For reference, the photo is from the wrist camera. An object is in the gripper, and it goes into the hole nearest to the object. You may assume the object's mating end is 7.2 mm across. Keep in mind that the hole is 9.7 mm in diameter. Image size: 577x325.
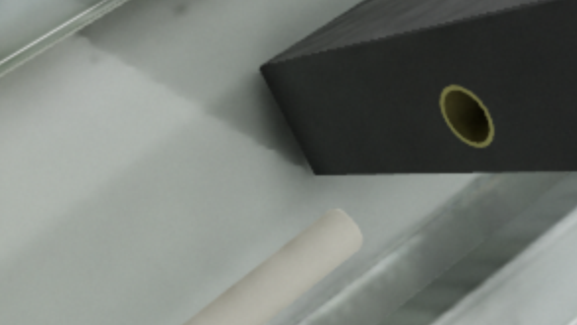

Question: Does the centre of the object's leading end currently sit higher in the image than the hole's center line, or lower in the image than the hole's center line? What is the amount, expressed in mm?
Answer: Lower, 3.2 mm
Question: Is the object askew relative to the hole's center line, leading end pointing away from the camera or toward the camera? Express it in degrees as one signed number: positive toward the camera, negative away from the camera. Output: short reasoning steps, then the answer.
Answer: If it were straight, the object would be seen about 65° from end-on
It's seen about 70° from end-on
Its tail end leans 70 - 65 = 5° away from the camera, so its leading end points toward the camera
Answer: 5
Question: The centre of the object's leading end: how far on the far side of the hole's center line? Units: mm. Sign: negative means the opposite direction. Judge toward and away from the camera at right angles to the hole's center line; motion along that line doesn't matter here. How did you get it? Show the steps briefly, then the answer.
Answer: Leading end at (348, 226), hole at (466, 116)
Gap along the axis ≈ 29.7 mm
Pushed straight in, it lands at (491, 123)
Its miss has a component of 16.5 px toward the camera
Scale that way ≈ 3.69 px/mm
Offset = 16.5 / 3.69 = 4.5 mm
Answer: -4.5
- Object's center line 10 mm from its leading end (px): (296, 267)
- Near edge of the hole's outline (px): (480, 106)
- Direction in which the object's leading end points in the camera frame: [0.78, -0.59, 0.21]
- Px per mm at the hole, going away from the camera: 3.6
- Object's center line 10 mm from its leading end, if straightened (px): (296, 263)
